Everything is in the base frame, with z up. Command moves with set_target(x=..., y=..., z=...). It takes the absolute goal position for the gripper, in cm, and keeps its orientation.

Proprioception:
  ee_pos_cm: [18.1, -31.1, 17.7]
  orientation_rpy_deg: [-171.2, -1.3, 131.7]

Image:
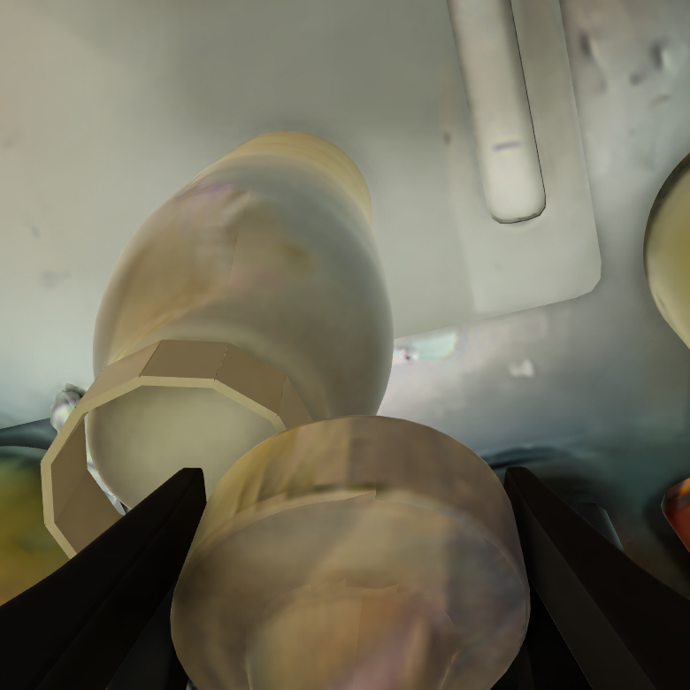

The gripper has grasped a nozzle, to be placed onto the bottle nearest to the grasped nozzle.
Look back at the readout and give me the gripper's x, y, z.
[18.1, -31.1, 17.7]

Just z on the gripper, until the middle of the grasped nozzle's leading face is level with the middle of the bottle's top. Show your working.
Now at [18.1, -31.1, 17.7]
Move by [0.0, 0.0, -0.5]
x: 18.1 + 0.0 = 18.1
y: -31.1 + 0.0 = -31.1
z: 17.7 - 0.5 = 17.2
Answer: set_target(x=18.1, y=-31.1, z=17.2)

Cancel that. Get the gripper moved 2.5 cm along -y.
set_target(x=18.1, y=-33.6, z=17.7)
